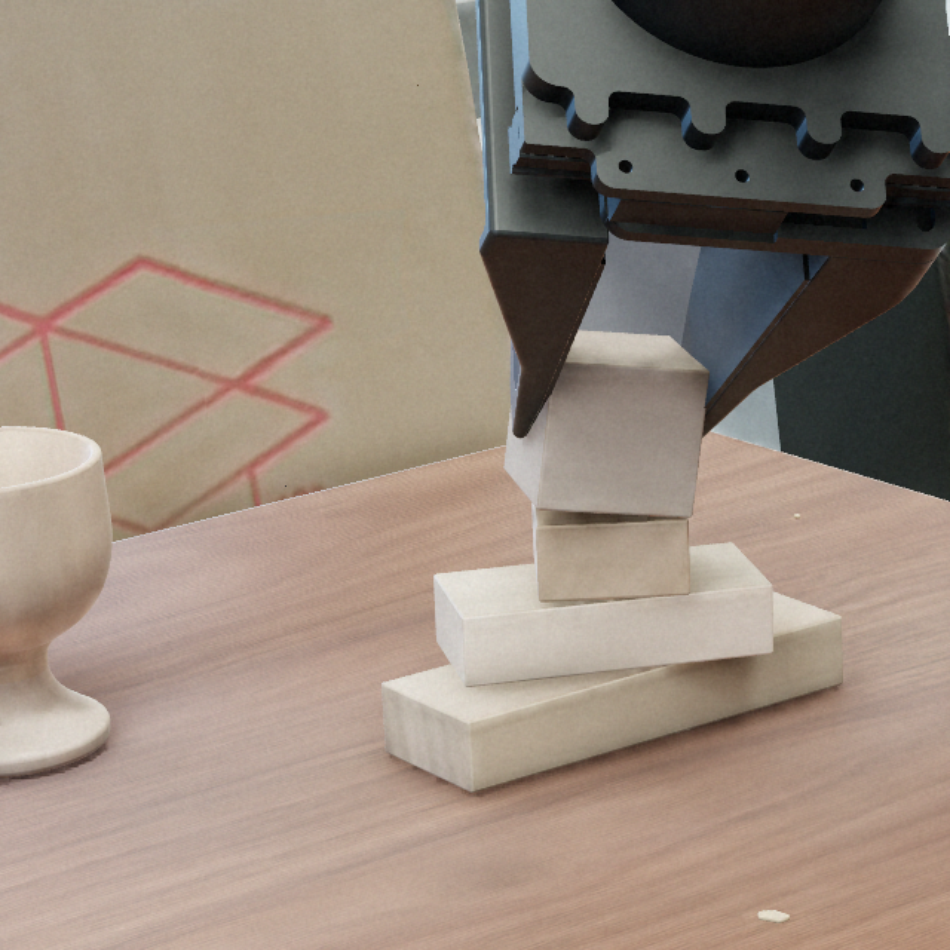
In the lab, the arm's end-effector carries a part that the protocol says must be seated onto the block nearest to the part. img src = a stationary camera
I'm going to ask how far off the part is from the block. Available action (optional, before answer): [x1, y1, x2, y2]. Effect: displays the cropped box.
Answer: [390, 300, 700, 610]
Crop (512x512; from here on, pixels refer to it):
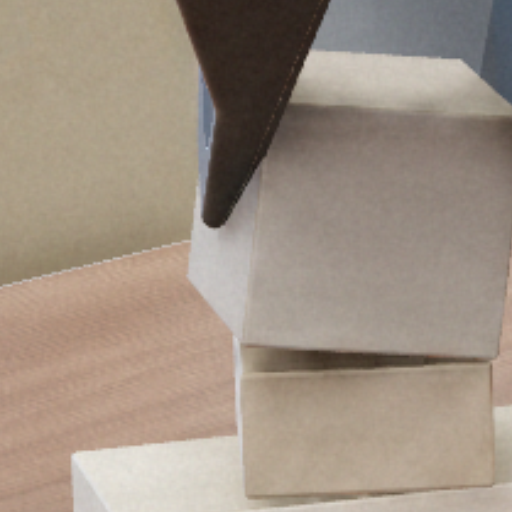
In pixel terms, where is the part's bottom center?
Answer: (340, 320)
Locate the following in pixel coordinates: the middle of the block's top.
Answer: (359, 331)
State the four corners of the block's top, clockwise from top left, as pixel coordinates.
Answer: (230, 301), (475, 289), (493, 362), (238, 374)
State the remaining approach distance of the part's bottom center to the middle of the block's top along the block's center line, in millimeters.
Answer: 3 mm
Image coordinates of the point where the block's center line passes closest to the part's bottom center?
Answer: (358, 308)
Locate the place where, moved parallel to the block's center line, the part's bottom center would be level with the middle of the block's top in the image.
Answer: (340, 342)
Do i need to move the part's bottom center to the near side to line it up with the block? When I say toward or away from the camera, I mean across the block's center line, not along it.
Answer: No
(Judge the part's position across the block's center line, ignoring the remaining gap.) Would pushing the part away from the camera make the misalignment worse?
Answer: No
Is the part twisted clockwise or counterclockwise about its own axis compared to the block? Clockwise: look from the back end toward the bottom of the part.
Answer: Counterclockwise
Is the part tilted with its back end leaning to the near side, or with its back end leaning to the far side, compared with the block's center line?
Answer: Far side
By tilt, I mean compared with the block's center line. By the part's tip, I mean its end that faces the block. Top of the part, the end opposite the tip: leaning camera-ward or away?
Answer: Away
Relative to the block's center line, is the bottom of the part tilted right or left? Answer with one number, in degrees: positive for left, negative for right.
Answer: 9
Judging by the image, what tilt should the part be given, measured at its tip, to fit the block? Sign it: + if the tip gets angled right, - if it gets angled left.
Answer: 9°
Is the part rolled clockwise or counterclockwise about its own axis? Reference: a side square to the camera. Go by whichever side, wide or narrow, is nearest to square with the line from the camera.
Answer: Counterclockwise
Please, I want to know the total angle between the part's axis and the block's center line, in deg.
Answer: 9°
